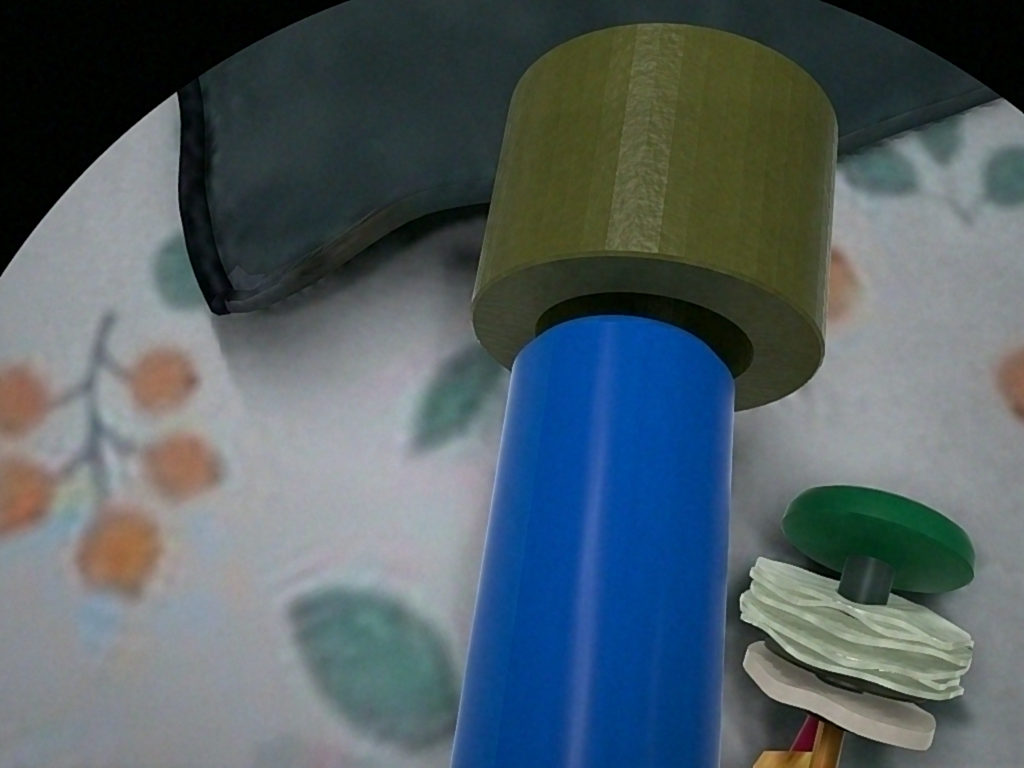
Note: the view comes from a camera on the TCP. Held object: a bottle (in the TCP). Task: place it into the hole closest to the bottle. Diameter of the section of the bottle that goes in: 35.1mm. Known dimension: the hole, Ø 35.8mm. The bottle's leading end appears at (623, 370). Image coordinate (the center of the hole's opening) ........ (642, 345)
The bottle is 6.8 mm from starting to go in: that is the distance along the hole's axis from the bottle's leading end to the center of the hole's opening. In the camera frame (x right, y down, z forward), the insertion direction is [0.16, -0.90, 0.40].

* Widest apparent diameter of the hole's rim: 220 px
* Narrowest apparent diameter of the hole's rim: 97 px
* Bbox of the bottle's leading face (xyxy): [519, 310, 728, 422]
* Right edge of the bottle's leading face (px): (728, 381)
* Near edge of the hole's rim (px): (650, 293)
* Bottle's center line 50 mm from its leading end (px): (593, 677)
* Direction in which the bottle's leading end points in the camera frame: [0.13, -0.85, 0.51]
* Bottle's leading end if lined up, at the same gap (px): (638, 383)
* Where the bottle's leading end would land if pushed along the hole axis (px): (628, 332)
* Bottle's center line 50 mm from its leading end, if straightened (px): (581, 686)
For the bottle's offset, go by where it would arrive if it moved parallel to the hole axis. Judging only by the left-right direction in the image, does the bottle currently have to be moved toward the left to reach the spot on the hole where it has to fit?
No
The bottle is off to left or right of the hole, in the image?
Left
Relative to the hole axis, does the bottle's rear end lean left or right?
Right
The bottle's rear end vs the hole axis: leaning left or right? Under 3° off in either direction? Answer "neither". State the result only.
neither
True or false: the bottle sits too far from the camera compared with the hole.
False
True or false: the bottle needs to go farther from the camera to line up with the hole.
True
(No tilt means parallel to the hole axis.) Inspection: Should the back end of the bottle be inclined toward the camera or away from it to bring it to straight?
The back end should be inclined 7° away from the camera.
